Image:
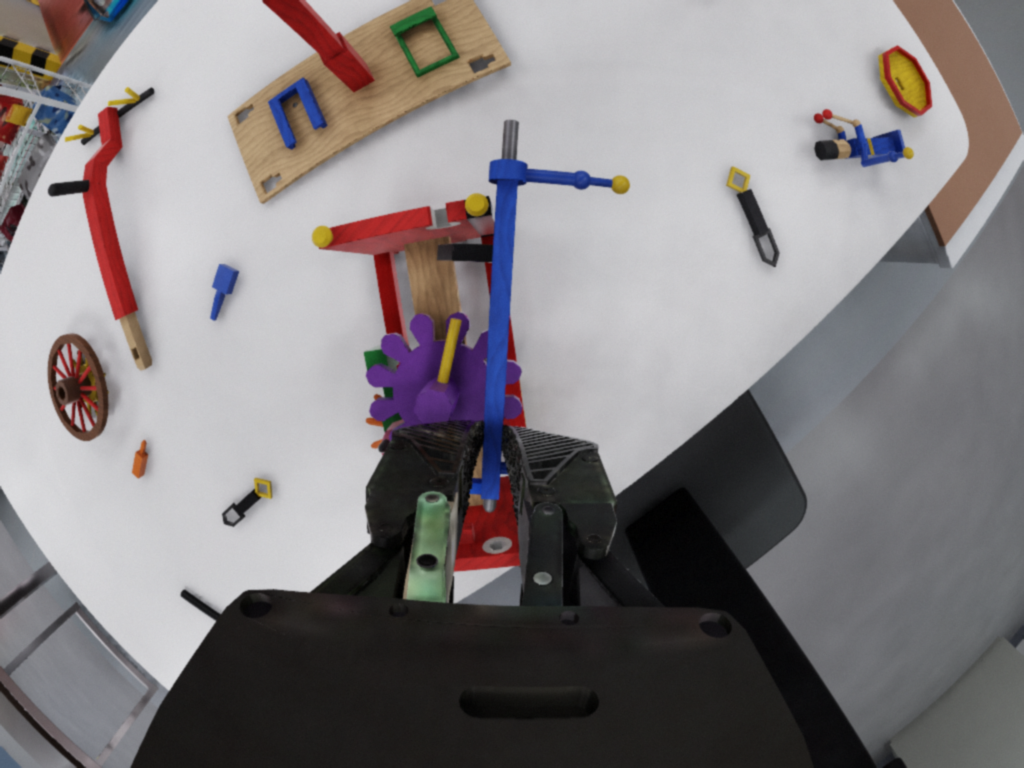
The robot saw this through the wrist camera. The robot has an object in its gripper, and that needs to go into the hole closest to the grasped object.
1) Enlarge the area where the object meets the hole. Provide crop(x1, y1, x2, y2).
crop(410, 460, 560, 610)
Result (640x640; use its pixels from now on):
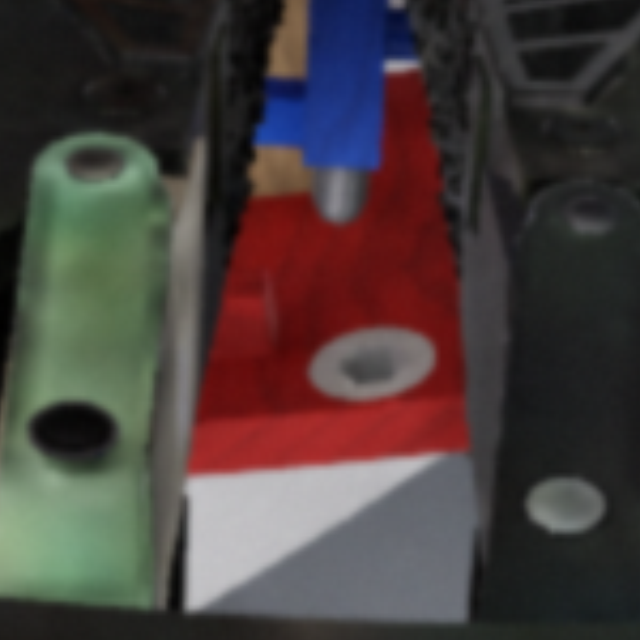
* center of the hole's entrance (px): x=372, y=364
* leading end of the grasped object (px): x=339, y=215
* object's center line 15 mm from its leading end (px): x=344, y=92
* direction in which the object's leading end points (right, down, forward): [-0.06, 0.97, 0.25]
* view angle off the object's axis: 59°
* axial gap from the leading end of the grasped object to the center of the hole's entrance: 26 mm
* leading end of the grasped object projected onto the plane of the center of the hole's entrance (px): x=375, y=406
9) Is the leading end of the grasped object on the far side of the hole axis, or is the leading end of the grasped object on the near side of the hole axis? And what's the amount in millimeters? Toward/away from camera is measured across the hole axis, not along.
9 mm to the near side
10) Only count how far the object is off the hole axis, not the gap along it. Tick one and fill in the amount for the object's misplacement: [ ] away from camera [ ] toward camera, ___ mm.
Toward camera, 9 mm
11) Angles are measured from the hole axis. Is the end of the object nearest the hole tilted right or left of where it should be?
left
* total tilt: 11°
